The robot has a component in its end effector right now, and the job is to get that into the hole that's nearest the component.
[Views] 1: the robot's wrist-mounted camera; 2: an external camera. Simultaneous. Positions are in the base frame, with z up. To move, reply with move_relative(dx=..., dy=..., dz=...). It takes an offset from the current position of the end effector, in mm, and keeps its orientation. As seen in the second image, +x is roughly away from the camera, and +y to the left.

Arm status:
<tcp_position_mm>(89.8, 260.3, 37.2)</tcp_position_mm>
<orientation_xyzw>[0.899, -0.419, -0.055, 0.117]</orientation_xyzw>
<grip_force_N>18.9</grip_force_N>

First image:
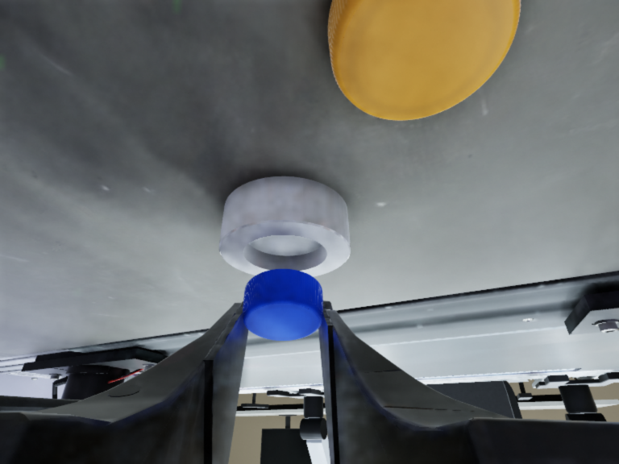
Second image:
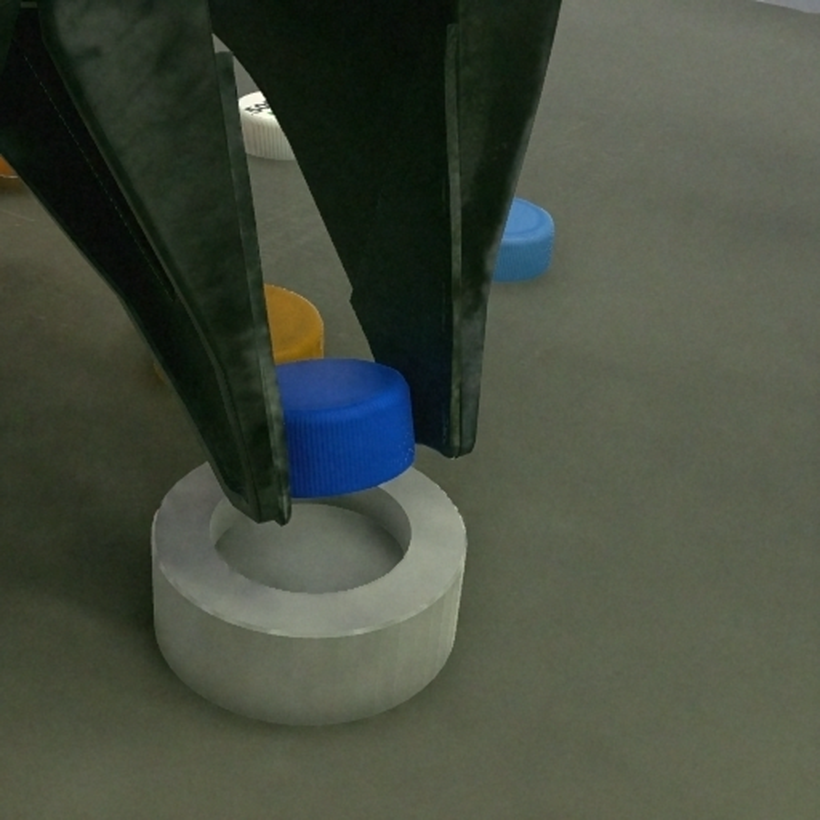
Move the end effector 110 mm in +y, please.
move_relative(dx=0.0, dy=110.0, dz=0.0)
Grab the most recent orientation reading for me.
[0.899, -0.419, -0.055, 0.117]
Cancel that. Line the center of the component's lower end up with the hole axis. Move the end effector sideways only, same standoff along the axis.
move_relative(dx=2.1, dy=1.5, dz=0.0)
